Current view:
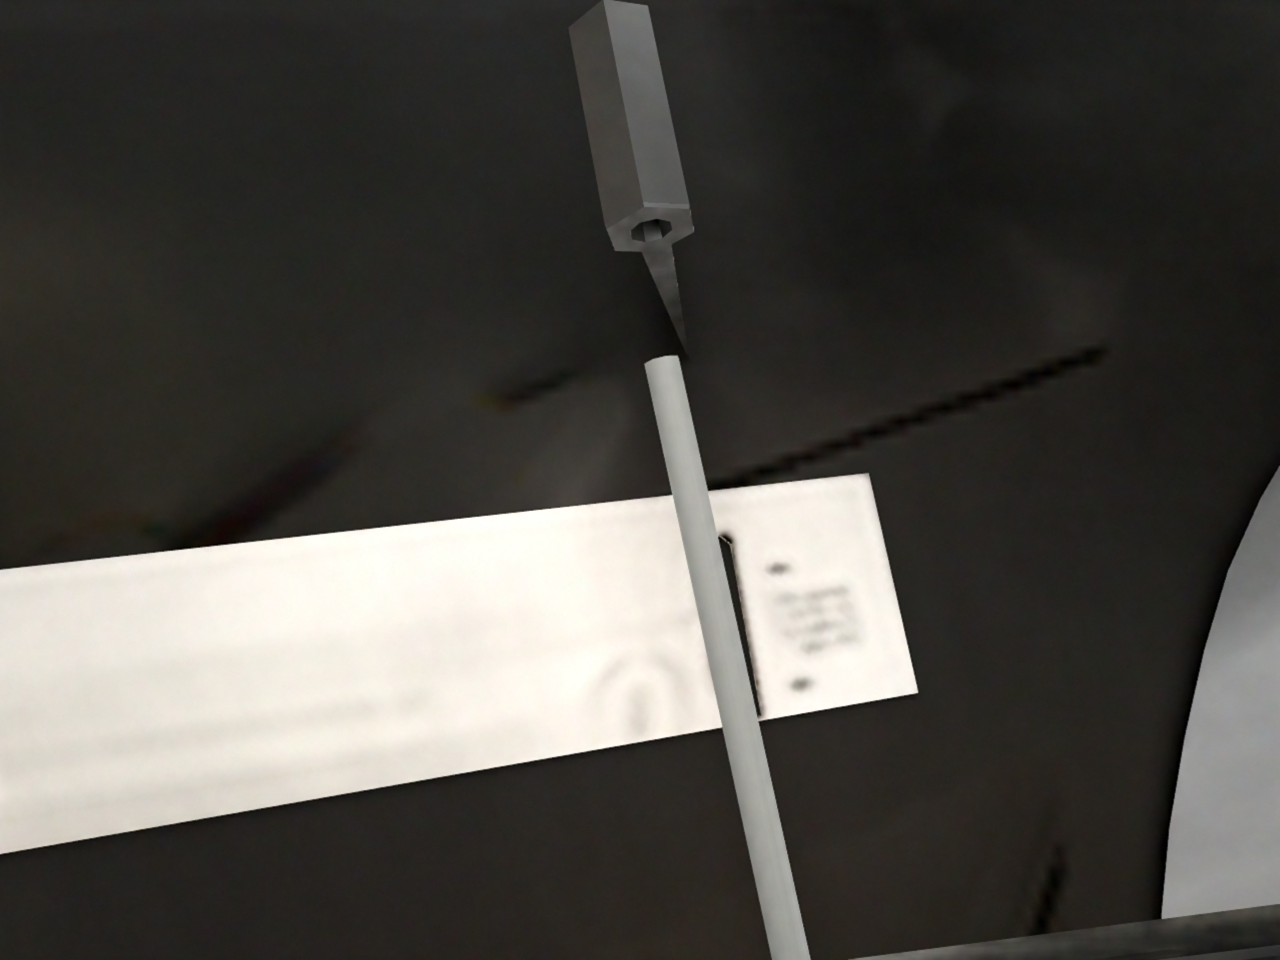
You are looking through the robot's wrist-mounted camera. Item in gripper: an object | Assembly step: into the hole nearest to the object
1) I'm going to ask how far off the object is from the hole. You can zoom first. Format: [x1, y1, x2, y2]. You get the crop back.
[370, 140, 960, 730]
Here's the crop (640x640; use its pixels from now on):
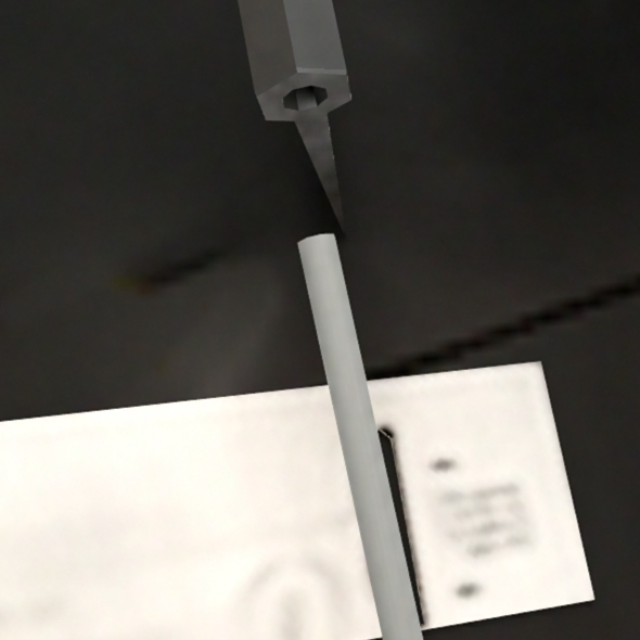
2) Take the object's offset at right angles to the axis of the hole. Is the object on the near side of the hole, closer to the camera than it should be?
Yes
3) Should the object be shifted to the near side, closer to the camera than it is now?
No
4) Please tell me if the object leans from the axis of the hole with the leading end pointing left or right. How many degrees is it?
Left, 1°
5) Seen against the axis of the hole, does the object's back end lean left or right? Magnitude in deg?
Right, 1°
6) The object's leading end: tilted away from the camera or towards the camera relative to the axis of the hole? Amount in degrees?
Towards, 6°
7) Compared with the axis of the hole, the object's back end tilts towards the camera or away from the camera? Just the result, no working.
Away
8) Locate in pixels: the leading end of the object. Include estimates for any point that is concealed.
[316, 240]
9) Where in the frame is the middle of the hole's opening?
[304, 98]
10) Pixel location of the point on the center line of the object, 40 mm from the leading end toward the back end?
[391, 584]
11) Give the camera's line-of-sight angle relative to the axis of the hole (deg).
62°
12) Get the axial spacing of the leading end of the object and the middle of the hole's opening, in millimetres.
22.8 mm
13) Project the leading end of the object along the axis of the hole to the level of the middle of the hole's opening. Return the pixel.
[282, 63]
